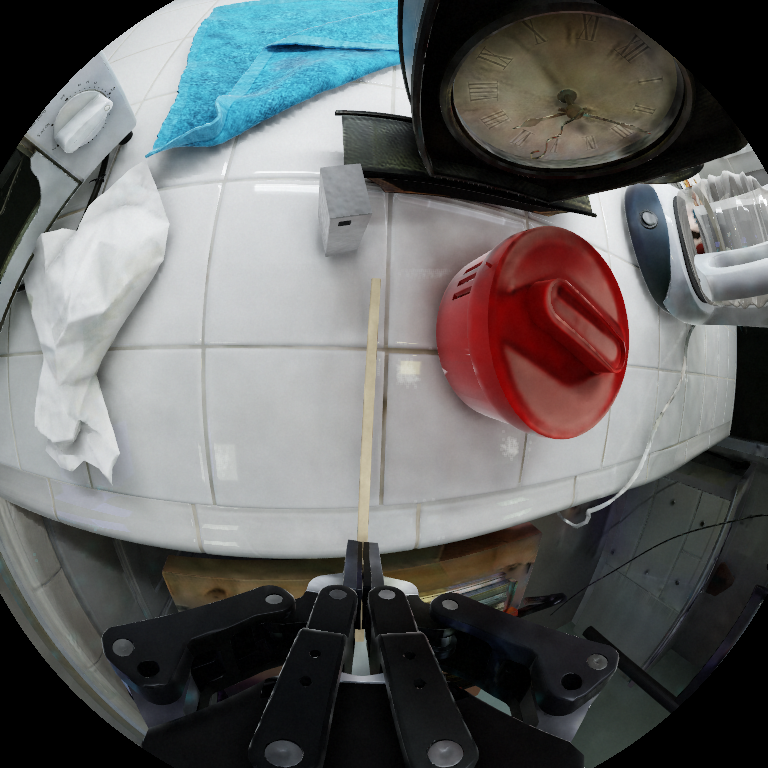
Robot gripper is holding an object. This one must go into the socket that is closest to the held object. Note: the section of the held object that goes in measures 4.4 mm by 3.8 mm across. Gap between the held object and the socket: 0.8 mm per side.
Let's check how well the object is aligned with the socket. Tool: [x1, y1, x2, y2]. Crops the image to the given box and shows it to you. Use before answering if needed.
[280, 180, 450, 350]
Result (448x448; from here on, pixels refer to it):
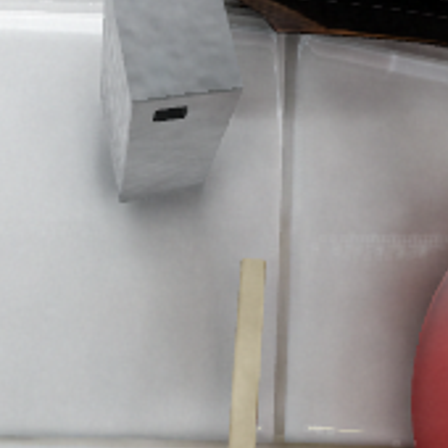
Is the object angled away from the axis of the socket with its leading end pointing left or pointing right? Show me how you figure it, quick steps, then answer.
Leading end at [253, 263]
20 mm back along its center line: [246, 370]
If it were straight, that would be at [276, 373]
The difference has a component of 29.2 px left
At about 5.85 px/mm, that's 29.2 / 5.85 = 5.0 mm
Its back end leans asin(5.0 / 20) = 14° that way, so its leading end points right
Answer: Right
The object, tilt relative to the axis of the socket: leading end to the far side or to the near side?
Far side
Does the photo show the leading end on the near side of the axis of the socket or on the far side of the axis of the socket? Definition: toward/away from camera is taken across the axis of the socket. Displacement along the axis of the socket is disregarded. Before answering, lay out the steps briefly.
Leading end at [253, 263], socket at [170, 114]
Gap along the axis ≈ 28.6 mm
Pushed straight in, it lands at [221, 118]
Its miss has a component of 14.7 px to the far side
Scale that way ≈ 2.12 px/mm
Offset = 14.7 / 2.12 = 6.9 mm
Answer: Far side
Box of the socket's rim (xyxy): [152, 105, 189, 122]
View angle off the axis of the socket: 66°
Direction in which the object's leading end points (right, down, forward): [0.05, -0.99, 0.11]
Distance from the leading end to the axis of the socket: 11.1 mm
